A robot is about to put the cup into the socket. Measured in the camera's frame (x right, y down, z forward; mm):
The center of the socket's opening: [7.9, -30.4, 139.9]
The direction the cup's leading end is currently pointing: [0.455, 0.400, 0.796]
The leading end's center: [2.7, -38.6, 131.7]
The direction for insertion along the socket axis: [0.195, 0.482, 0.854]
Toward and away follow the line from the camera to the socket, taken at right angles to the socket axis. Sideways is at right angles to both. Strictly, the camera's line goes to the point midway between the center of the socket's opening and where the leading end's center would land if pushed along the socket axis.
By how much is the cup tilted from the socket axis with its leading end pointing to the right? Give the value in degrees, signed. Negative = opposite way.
+16
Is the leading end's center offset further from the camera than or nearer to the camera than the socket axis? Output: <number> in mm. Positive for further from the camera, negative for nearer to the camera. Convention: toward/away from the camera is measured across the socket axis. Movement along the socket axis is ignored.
+3.5
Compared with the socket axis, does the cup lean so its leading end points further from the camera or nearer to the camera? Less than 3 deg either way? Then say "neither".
neither
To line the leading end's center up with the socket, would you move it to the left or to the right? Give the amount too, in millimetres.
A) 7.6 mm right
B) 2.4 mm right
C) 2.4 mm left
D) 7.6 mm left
B
